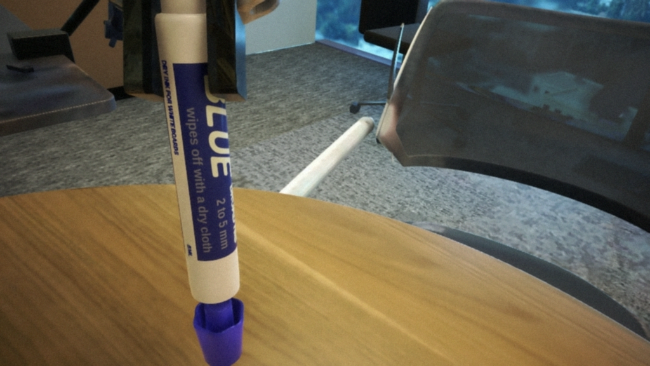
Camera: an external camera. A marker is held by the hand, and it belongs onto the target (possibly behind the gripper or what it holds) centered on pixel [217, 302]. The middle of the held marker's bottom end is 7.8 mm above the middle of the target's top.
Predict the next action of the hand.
Swing the marker's rear end 9° towards the camera, pivoting on its bottom. Then push it straight on.
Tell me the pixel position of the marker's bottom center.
[215, 288]
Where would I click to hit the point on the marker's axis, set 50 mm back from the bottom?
[201, 158]
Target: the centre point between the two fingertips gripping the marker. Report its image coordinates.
[191, 96]
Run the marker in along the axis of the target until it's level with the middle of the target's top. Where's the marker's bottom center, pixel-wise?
[217, 303]
